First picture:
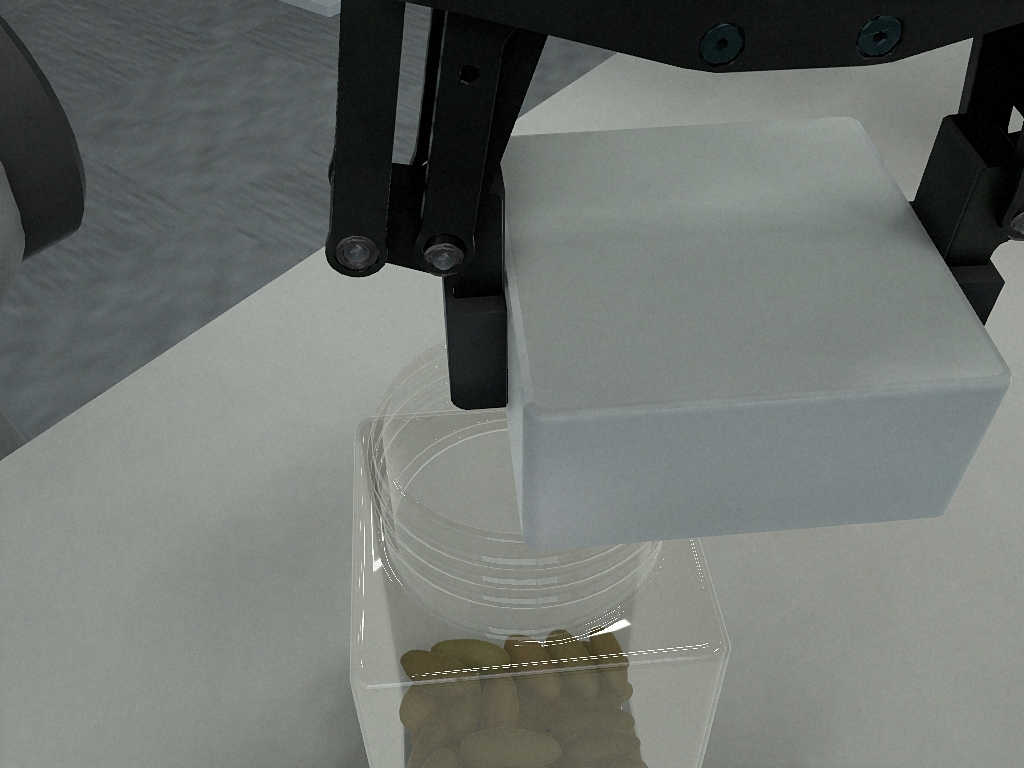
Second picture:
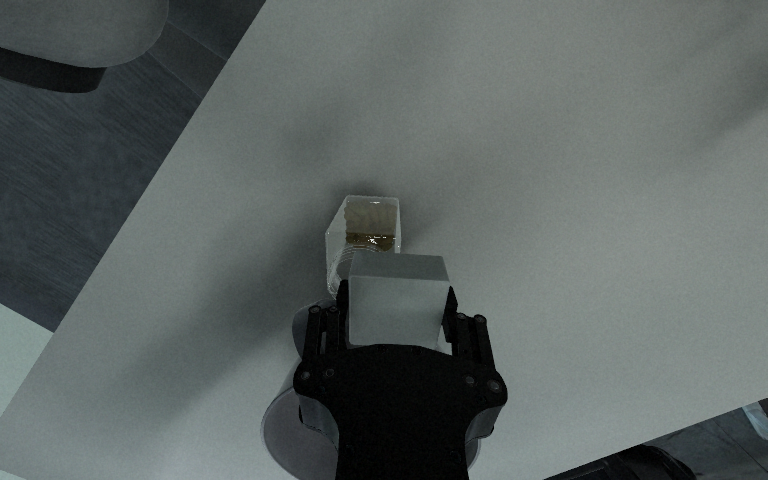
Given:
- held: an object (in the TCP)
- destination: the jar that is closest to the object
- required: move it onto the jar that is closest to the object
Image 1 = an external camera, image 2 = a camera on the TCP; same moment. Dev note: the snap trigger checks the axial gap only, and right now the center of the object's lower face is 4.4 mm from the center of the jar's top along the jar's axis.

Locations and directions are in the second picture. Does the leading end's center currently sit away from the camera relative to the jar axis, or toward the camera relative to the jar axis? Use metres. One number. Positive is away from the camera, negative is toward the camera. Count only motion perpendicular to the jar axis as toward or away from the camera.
-0.0027
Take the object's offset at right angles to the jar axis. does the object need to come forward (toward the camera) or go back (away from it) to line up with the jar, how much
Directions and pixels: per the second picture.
back, 2.7 mm
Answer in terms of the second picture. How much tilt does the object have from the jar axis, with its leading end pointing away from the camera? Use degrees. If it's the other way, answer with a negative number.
-3.6
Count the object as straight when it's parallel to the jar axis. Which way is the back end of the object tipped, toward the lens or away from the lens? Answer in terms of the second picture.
Away from the lens
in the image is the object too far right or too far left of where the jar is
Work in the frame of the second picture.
too far right
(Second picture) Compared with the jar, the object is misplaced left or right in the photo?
Right
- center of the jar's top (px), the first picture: [523, 420]
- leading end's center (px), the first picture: [693, 378]
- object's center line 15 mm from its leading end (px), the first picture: [707, 303]
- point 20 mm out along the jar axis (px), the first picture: [522, 316]
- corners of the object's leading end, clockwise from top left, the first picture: [487, 268], [821, 246], [953, 517], [523, 554]
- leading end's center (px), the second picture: [395, 288]
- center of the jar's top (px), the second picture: [358, 284]
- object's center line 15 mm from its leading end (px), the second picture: [395, 303]
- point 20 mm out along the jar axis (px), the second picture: [355, 302]
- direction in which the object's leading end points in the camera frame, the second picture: [0.03, -0.49, 0.87]
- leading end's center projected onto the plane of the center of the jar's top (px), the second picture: [395, 284]
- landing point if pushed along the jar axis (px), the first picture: [690, 399]
